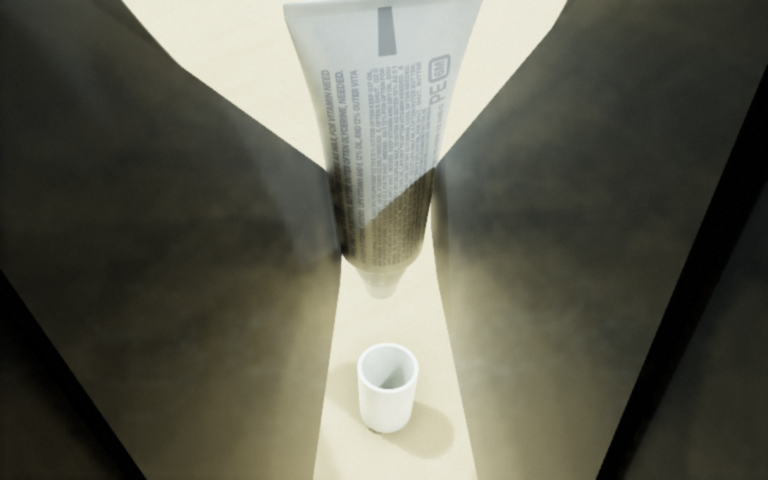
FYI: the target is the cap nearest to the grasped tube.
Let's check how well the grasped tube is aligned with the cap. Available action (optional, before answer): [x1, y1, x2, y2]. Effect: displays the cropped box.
[200, 50, 630, 480]
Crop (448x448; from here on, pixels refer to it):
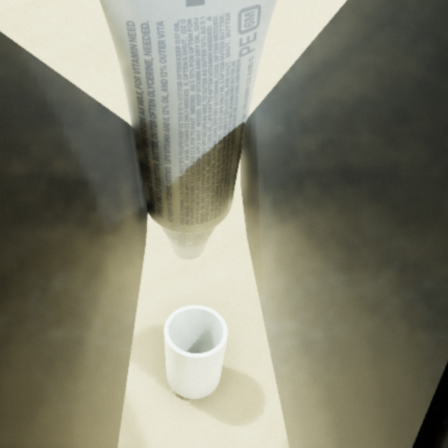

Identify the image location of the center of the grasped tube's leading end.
[188, 246]

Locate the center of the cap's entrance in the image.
[195, 330]

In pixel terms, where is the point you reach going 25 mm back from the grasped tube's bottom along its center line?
[189, 163]

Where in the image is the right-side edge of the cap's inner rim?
[223, 331]

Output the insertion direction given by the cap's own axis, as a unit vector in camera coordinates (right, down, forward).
[-0.04, 0.76, 0.65]

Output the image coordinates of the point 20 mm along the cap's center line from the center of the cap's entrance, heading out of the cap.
[200, 272]

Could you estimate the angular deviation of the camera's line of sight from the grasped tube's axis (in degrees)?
33.0°

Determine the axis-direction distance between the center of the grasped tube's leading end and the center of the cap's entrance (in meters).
0.0307 m

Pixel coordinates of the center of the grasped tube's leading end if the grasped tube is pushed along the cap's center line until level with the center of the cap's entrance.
[183, 340]

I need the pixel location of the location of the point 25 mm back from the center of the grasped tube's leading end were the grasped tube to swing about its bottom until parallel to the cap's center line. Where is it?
[193, 143]

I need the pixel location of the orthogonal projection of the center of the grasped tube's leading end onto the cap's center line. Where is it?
[202, 236]

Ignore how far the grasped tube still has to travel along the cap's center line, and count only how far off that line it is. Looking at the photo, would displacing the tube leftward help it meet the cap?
No

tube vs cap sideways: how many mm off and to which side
2.7 mm, left

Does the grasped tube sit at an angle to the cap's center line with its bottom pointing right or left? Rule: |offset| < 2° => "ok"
ok

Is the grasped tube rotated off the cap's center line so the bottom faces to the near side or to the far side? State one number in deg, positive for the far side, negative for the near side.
11.7

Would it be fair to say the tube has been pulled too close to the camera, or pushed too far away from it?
pulled
